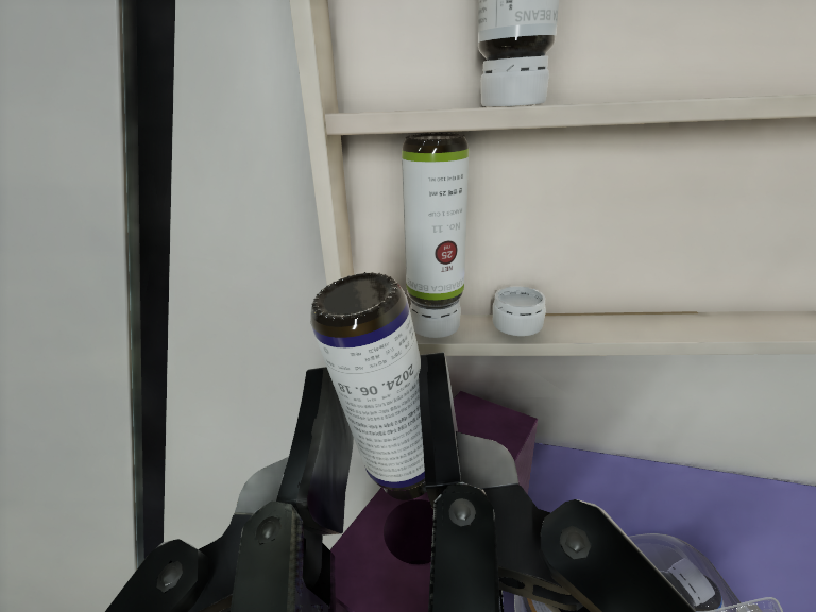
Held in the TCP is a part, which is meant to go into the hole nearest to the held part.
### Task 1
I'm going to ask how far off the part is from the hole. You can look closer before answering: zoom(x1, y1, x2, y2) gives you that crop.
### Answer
zoom(120, 122, 610, 612)
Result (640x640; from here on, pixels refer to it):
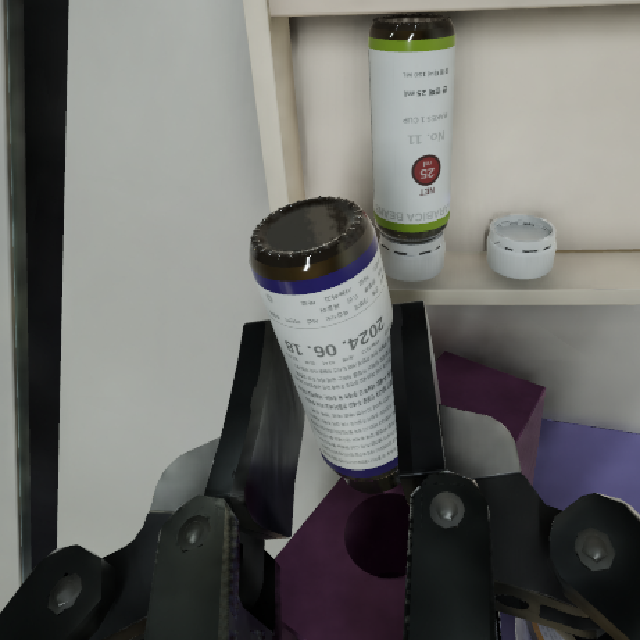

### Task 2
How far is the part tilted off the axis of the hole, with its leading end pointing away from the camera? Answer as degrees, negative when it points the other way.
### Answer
4

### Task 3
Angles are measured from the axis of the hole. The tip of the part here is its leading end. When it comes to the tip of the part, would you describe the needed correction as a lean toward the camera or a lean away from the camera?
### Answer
Toward

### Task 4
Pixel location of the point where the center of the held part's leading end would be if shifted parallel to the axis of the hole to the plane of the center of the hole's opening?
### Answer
(381, 536)

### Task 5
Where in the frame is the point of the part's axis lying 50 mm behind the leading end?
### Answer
(331, 307)

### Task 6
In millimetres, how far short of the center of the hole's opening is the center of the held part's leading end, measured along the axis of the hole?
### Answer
30.3 mm

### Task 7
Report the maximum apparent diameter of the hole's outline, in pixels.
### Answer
90 px

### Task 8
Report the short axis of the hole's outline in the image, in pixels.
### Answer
84 px

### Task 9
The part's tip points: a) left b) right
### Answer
b

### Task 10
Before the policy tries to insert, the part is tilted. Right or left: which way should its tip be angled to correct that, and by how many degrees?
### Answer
Left, 8 degrees

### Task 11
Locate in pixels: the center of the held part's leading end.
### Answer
(376, 460)

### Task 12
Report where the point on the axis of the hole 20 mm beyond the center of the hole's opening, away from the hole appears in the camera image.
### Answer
(386, 483)

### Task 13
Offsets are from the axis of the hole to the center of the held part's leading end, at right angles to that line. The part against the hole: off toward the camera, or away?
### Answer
toward the camera

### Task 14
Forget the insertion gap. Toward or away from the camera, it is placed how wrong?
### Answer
Too much toward the camera

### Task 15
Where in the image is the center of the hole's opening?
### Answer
(389, 532)

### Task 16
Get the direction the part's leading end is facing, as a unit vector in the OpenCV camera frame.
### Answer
[0.19, 0.83, 0.53]
